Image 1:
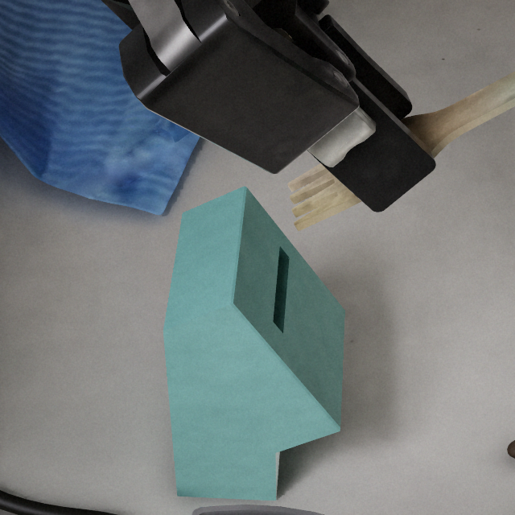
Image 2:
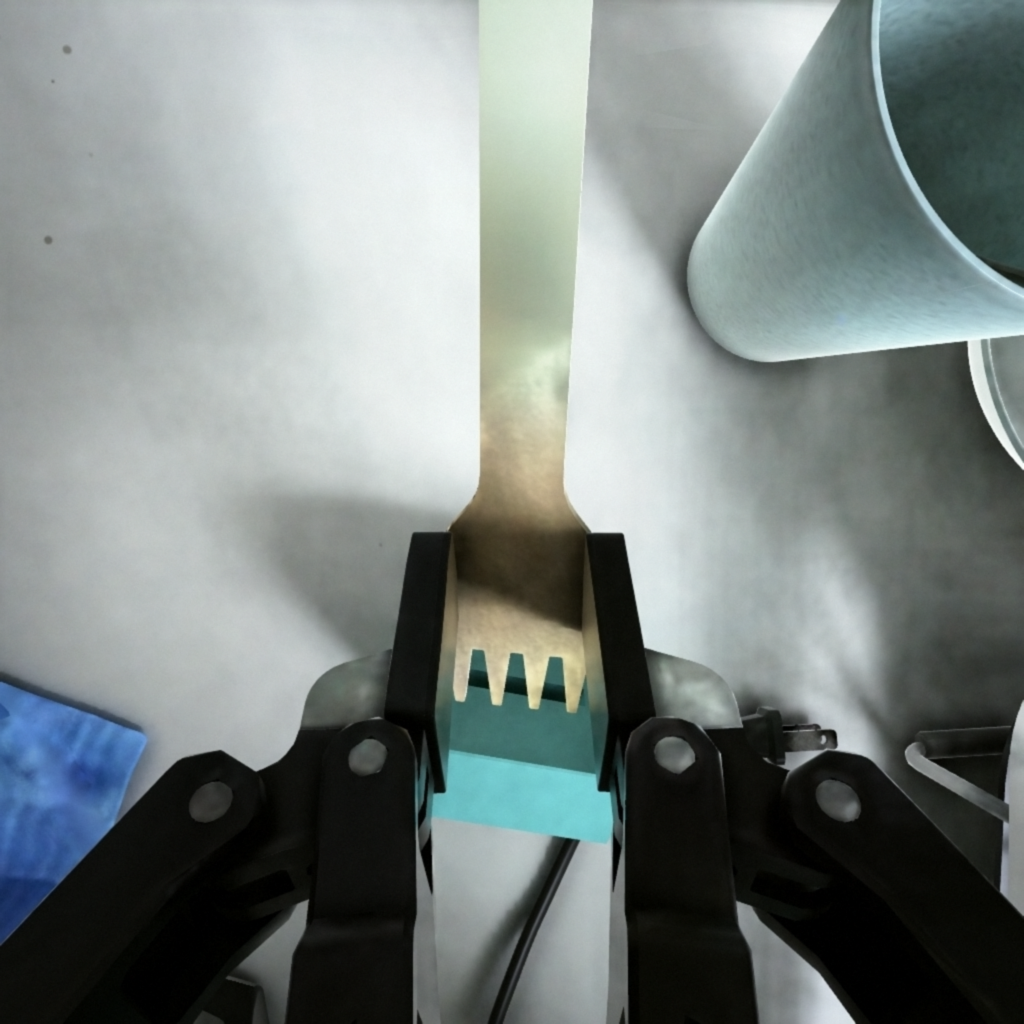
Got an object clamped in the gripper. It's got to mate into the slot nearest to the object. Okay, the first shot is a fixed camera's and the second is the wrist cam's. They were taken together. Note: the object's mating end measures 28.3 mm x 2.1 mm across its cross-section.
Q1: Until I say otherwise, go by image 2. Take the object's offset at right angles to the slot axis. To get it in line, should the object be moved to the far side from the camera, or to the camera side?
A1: To the far side from the camera, 22.5 mm.
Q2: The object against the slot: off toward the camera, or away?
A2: toward the camera
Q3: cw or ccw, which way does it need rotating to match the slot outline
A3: ccw
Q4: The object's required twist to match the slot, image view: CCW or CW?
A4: CCW
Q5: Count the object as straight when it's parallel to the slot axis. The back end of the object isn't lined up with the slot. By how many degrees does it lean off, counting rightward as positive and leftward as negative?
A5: -13°
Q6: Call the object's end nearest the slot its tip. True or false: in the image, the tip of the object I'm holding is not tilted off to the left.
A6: True
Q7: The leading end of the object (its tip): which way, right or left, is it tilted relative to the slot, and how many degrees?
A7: Right, 13°
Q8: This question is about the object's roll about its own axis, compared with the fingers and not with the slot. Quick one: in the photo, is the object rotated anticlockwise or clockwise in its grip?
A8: It's rotated clockwise in its grip.
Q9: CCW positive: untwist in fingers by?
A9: +7°
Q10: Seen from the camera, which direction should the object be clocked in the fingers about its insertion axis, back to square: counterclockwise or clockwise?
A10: counterclockwise
